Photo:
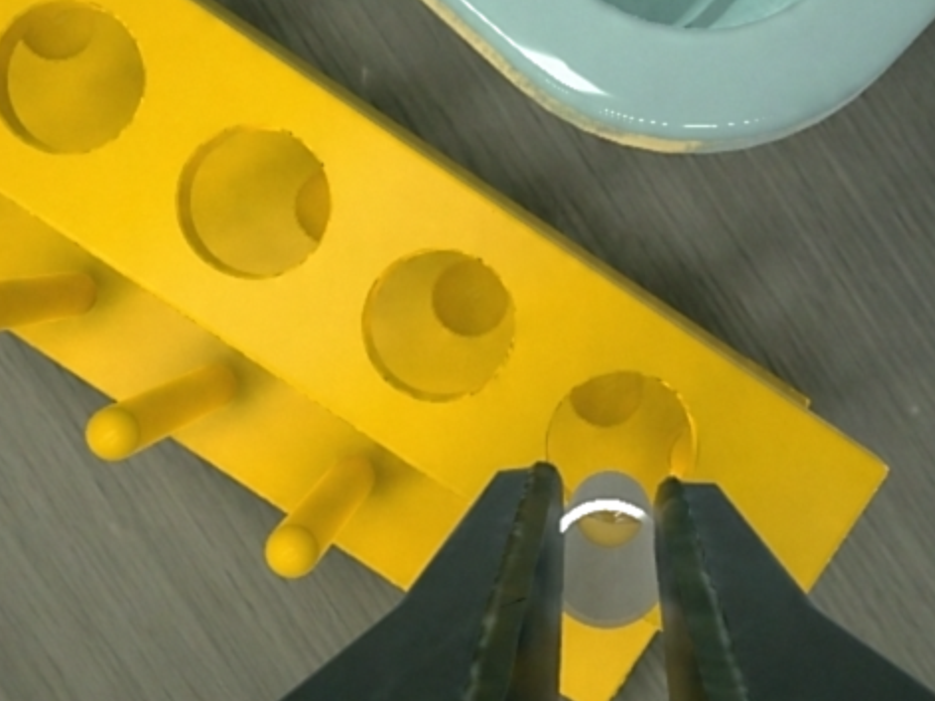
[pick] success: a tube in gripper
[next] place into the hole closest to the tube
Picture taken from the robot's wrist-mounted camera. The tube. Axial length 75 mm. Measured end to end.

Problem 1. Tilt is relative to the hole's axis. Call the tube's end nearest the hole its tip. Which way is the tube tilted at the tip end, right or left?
Right
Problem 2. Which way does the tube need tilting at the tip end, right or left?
Left
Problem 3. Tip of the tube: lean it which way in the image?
Left
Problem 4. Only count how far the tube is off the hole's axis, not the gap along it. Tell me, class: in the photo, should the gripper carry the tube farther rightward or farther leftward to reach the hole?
It should carry it farther rightward.
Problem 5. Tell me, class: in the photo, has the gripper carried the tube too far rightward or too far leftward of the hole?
It has carried it too far leftward.
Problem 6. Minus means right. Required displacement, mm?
-1.9 mm
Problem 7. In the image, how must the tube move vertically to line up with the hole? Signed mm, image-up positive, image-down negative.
+8.6 mm
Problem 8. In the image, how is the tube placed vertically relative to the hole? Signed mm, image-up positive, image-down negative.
-8.6 mm
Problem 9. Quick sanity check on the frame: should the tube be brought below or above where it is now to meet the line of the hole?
Above
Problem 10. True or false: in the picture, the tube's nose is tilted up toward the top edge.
False
